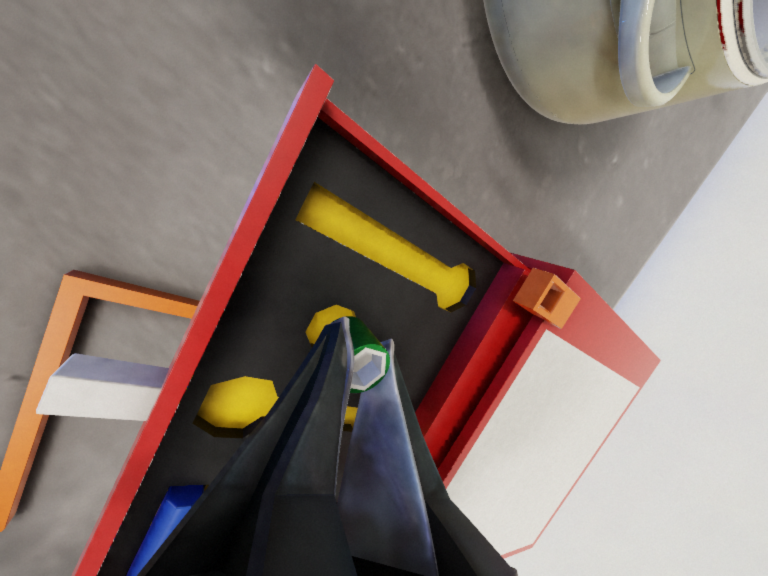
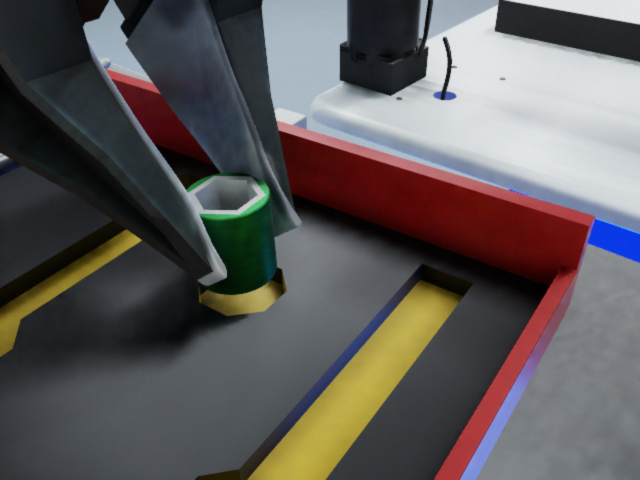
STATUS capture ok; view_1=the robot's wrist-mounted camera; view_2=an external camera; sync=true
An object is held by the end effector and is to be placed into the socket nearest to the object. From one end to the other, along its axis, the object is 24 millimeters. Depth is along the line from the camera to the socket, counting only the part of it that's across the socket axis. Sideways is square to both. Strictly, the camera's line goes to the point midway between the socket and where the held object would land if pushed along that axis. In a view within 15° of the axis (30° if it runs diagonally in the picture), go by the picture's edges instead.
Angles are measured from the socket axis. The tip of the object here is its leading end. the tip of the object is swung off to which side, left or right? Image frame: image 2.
right
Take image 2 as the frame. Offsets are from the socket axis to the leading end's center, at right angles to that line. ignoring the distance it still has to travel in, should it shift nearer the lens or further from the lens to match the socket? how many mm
further from the lens, 3 mm
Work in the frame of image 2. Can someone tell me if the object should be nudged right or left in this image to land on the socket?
It should be nudged right.
